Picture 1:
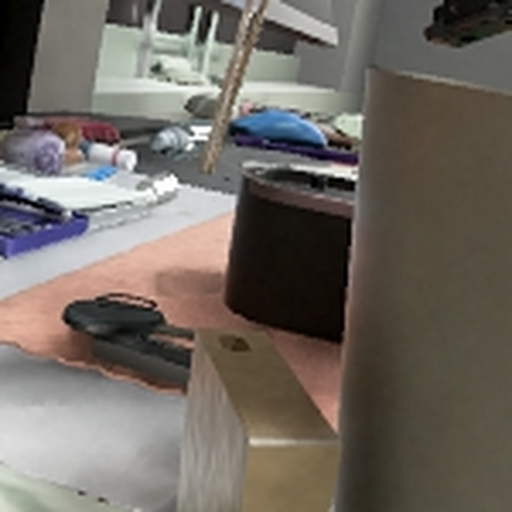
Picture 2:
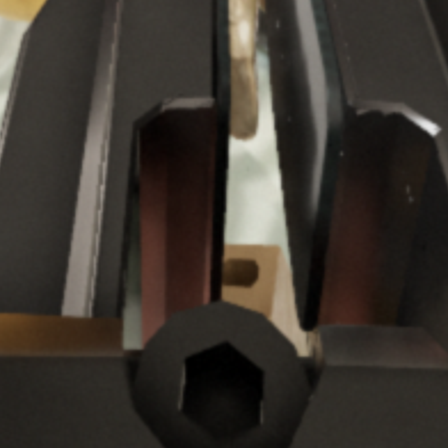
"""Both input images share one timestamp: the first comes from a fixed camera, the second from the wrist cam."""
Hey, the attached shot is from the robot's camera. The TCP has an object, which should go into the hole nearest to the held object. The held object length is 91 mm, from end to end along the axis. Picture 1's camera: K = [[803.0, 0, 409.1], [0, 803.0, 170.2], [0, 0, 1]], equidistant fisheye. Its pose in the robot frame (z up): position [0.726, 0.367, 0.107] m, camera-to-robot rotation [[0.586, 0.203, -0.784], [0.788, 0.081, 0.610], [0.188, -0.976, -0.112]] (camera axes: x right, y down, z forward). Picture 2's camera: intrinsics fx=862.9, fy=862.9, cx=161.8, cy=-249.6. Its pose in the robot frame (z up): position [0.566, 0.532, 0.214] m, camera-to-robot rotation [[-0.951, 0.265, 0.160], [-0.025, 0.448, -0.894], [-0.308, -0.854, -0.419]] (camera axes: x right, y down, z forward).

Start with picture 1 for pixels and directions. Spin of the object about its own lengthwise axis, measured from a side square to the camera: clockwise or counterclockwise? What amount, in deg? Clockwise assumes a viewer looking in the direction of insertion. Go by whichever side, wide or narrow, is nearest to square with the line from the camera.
Unclear from this view: somewhere between 10° clockwise and 36° counterclockwise. A closer look or another angle would help.
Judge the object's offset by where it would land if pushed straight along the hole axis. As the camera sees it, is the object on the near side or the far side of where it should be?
the far side
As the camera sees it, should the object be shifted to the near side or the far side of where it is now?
the near side
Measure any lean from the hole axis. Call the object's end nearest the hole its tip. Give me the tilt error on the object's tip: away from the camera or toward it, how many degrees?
Toward the camera, 19°
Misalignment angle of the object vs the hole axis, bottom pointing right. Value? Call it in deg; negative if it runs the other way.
-6
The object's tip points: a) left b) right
a
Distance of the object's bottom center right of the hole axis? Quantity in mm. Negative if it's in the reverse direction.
-9.4
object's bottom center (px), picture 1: (204, 174)
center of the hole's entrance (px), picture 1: (233, 343)
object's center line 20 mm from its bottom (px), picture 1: (235, 70)
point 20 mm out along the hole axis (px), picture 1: (249, 236)
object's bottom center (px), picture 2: (241, 135)
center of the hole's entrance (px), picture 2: (239, 272)
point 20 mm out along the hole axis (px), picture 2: (209, 206)
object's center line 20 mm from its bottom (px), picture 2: (241, 78)
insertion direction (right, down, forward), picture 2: [0.31, 0.85, 0.42]
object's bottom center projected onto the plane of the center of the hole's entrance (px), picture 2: (281, 233)
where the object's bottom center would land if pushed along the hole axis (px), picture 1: (183, 325)
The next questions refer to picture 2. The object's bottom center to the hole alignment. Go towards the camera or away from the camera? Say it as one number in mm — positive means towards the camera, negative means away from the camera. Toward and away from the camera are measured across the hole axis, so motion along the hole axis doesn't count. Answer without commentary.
3.2
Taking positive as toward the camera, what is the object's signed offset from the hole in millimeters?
-3.2 mm
